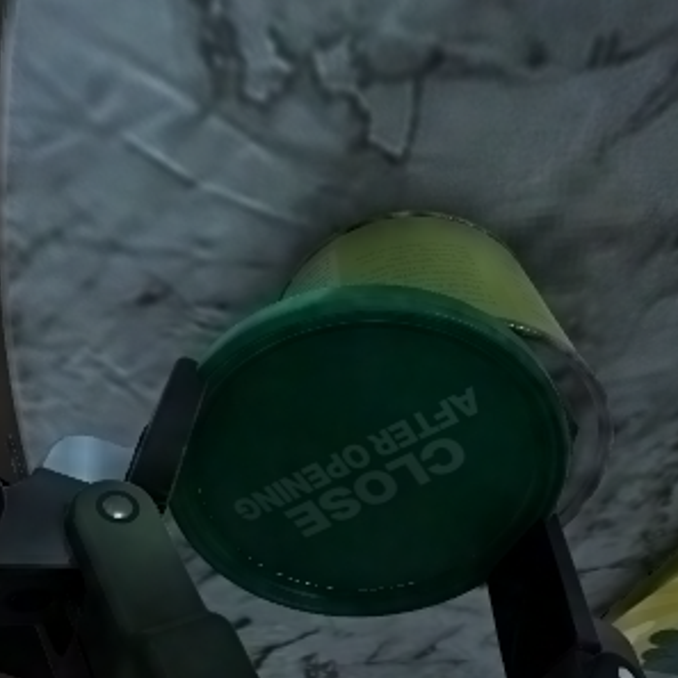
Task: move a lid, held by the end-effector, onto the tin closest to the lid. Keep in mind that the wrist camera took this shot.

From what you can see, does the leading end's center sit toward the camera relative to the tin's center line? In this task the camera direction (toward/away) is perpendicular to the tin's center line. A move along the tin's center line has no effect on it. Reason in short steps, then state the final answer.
Leading end at (365, 466), tin at (440, 473)
Gap along the axis ≈ 6.4 mm
Pushed straight on, it lands at (363, 447)
Its miss has a component of 40.4 px toward the camera
Scale that way ≈ 3.09 px/mm
Offset = 40.4 / 3.09 = 13.1 mm
So: yes
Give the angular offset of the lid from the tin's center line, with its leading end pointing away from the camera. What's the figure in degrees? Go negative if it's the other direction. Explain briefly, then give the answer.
If it were straight, the lid would be seen about 43° from end-on
It's seen about 39° from end-on
Its tail end leans 43 - 39 = 4° toward the camera, so its leading end points away from the camera
So: 4
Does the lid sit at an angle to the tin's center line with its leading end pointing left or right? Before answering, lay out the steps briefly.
Leading end at (365, 466)
10 mm back along its center line: (367, 497)
If it were straight, that would be at (370, 498)
The difference has a component of 1.8 px left
At about 4.74 px/mm, that's 1.8 / 4.74 = 0.4 mm
Its tail end leans asin(0.4 / 10) = 2° that way, so its leading end points right
So: right
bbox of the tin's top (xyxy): [264, 320, 615, 582]
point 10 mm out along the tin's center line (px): (448, 503)
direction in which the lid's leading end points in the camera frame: [-0.04, -0.57, 0.82]
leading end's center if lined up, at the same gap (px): (445, 492)
